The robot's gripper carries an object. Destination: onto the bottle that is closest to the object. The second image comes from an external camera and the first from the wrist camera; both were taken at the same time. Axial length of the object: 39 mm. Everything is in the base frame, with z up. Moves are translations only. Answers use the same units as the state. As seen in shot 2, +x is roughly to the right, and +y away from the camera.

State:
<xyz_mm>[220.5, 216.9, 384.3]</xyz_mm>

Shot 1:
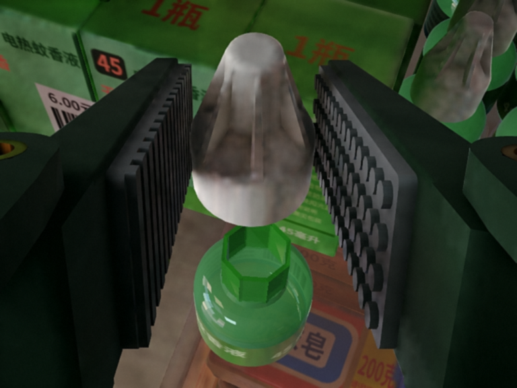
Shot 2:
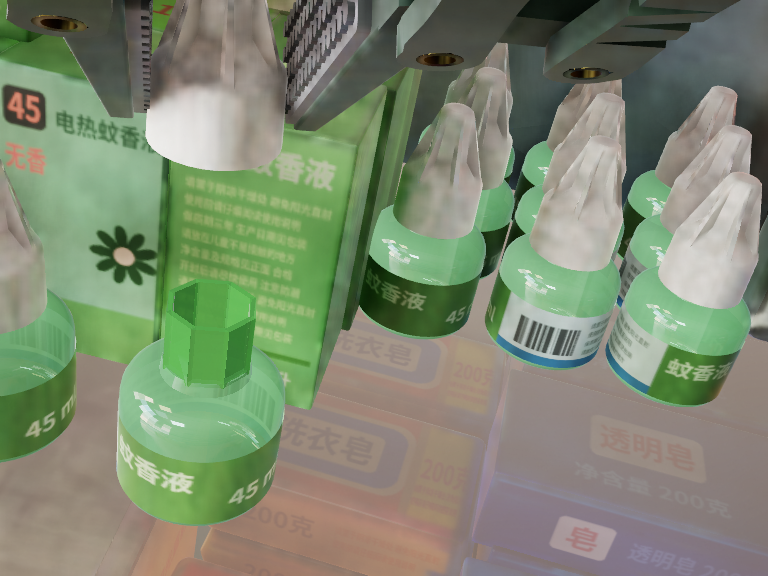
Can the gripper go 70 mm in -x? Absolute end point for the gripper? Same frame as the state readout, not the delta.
[150.5, 216.9, 384.3]
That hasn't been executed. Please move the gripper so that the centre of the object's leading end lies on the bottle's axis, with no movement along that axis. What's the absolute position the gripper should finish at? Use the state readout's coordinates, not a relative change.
[223.1, 219.2, 384.3]
